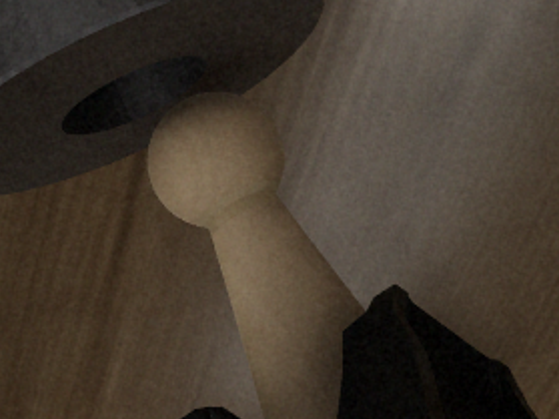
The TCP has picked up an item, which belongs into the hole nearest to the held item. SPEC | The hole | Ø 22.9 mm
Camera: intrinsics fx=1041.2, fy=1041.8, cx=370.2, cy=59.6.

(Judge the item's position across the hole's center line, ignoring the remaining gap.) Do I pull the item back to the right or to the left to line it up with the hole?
left
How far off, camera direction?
5.3 mm too far from the camera.
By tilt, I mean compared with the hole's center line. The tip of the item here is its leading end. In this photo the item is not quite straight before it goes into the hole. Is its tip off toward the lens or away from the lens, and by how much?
Away from the lens, 6.8°
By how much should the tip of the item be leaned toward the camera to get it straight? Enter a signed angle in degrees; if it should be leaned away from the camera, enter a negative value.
6.8°
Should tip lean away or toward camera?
toward
